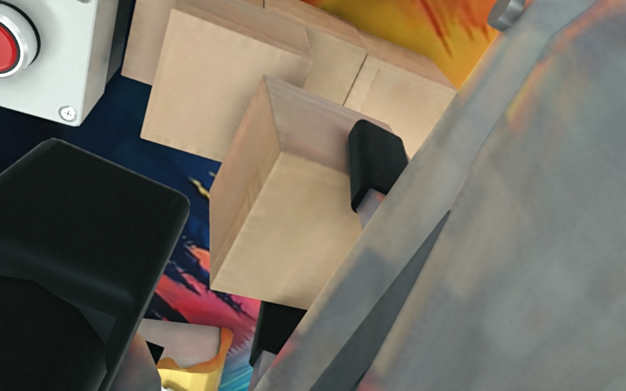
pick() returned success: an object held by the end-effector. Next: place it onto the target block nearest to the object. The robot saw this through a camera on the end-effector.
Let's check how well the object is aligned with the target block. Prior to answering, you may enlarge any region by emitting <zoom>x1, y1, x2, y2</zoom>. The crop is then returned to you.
<zoom>90, 0, 470, 380</zoom>
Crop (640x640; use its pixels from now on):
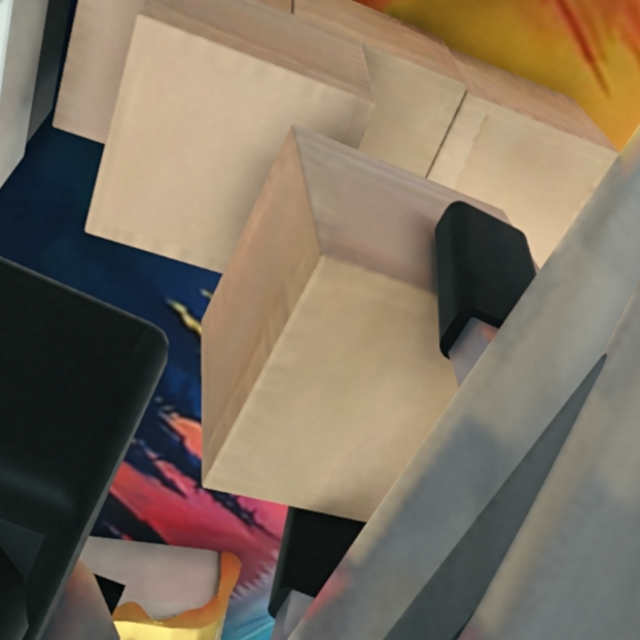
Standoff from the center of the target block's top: 71.7 mm
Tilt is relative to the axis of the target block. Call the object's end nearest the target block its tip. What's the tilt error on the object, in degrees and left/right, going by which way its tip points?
5° left
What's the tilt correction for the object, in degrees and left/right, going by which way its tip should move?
5° right
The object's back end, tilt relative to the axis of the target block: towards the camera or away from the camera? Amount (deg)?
3° away
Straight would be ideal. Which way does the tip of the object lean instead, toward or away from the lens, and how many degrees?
Toward the lens, 3°
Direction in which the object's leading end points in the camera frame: [-0.17, -0.58, 0.79]
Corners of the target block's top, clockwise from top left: [360, 40], [470, 84], [397, 241], [296, 208]
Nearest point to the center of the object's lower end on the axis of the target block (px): [403, 252]
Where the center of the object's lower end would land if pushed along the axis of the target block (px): [338, 159]
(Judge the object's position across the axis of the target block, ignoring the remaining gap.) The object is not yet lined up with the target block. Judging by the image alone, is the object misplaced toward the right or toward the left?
Toward the left
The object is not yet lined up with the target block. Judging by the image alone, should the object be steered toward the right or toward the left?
Toward the right
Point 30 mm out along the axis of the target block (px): [388, 185]
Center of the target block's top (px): [380, 148]
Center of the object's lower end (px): [350, 265]
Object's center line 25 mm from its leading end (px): [366, 322]
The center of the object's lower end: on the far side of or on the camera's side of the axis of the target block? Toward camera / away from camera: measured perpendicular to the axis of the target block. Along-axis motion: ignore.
Far side
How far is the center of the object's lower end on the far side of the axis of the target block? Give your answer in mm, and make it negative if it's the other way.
1.3
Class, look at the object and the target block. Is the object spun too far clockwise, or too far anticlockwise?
clockwise
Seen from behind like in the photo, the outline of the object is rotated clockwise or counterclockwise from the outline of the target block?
clockwise
